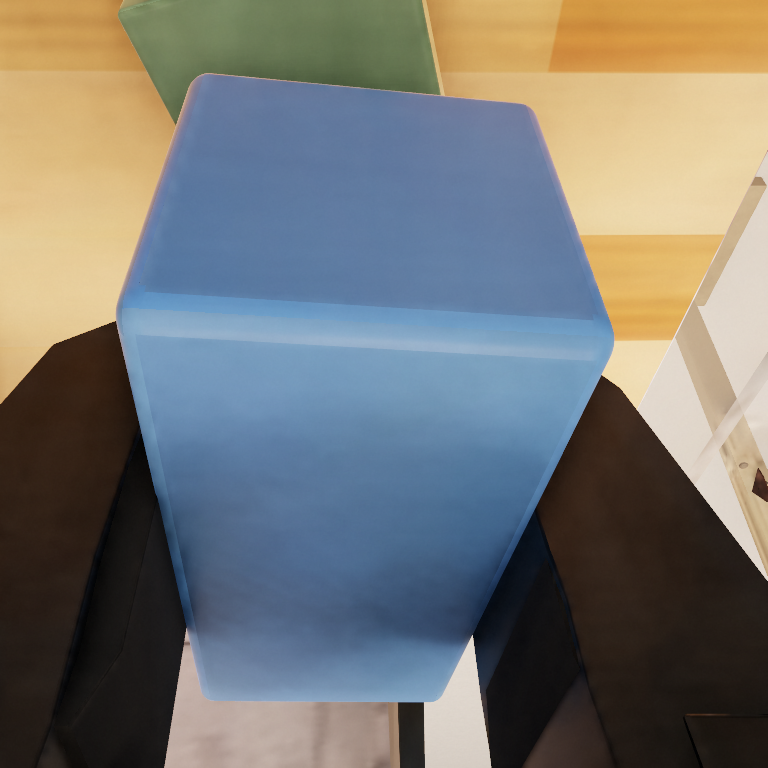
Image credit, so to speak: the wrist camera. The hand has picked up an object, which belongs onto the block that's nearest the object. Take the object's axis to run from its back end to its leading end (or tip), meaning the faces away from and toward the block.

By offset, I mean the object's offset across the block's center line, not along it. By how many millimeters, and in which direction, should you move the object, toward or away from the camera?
3.3 mm toward the camera
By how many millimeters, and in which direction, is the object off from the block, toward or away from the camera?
3.3 mm away from the camera
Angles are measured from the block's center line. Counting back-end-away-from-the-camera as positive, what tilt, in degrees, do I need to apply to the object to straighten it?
4 degrees
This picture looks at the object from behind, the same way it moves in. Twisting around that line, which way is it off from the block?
Clockwise.
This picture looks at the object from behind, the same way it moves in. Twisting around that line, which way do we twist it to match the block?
Counterclockwise.
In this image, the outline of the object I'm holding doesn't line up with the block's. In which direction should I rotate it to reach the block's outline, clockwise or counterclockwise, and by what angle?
Counterclockwise, 21°.
